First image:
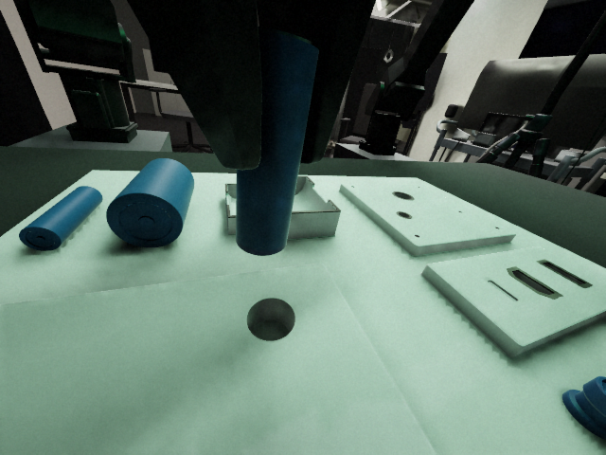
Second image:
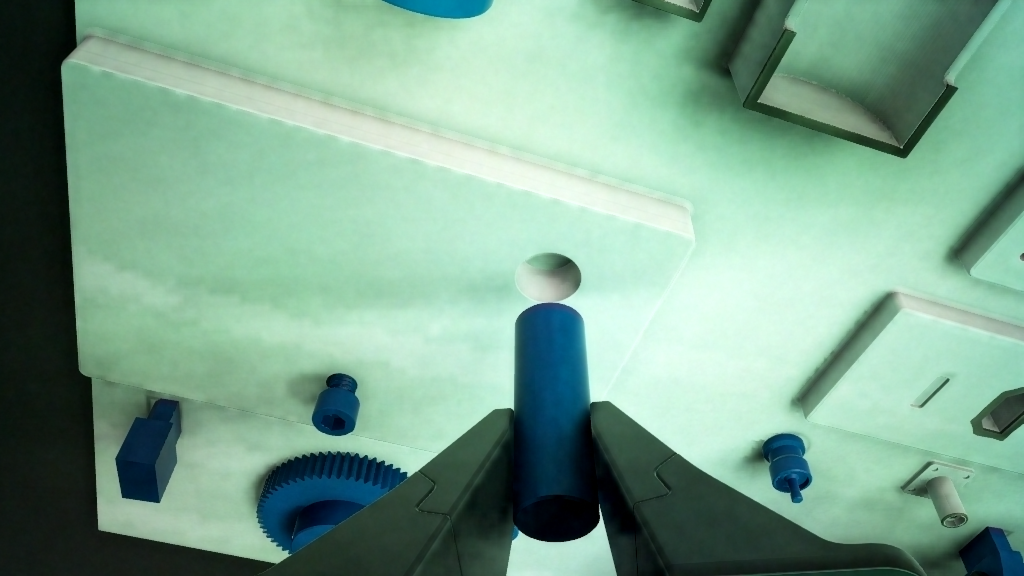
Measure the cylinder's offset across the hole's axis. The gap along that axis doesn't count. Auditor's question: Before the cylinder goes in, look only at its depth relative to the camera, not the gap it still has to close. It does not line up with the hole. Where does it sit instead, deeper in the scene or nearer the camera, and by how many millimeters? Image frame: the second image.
Nearer the camera, 9.4 mm

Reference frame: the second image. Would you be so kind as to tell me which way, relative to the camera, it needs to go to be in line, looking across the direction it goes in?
Away from the camera

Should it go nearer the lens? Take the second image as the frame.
No

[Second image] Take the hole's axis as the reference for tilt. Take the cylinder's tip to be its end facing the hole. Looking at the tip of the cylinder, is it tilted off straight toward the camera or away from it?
Toward
